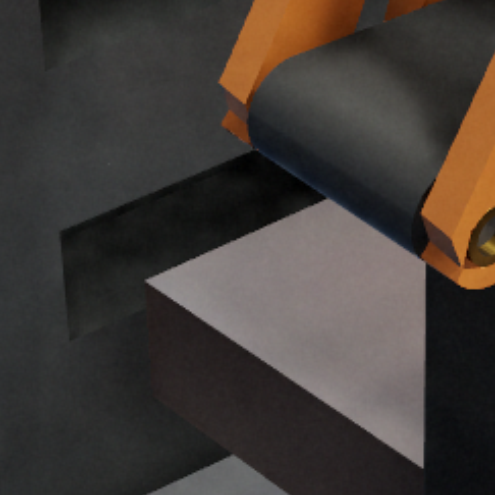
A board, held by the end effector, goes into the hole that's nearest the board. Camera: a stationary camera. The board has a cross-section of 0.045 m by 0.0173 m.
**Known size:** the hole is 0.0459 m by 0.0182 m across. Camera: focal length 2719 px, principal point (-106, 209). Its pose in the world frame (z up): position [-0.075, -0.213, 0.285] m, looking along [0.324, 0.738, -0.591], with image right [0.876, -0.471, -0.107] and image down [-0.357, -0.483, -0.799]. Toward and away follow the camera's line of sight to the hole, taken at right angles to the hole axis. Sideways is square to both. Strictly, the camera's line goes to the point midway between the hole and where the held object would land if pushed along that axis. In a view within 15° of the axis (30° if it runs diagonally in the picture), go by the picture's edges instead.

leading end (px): (288, 274)
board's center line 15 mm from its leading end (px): (366, 323)
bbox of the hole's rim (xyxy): [59, 107, 355, 341]
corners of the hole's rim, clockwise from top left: (59, 231), (354, 107), (355, 216), (69, 341)
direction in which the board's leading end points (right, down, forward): [-0.53, -0.39, 0.75]
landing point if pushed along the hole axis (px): (224, 218)
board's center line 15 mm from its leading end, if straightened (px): (358, 334)

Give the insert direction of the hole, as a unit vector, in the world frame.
[0.00, 1.00, 0.00]

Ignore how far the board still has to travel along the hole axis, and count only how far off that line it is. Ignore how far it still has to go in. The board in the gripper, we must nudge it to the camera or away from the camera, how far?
To the camera, 1.0 mm.

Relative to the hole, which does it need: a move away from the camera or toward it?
toward

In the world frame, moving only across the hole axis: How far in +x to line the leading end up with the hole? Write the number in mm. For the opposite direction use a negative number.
-1.8

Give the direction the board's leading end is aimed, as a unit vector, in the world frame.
[-0.08, 0.99, -0.08]

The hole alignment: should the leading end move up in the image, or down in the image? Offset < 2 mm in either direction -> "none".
none

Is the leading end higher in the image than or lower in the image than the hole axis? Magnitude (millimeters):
higher, 1.5 mm

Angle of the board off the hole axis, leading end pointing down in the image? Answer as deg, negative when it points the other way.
+7

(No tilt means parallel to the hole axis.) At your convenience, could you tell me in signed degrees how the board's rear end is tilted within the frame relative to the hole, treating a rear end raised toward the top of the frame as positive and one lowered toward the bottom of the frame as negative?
+7°

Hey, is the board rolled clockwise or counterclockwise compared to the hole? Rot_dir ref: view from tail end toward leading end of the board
clockwise
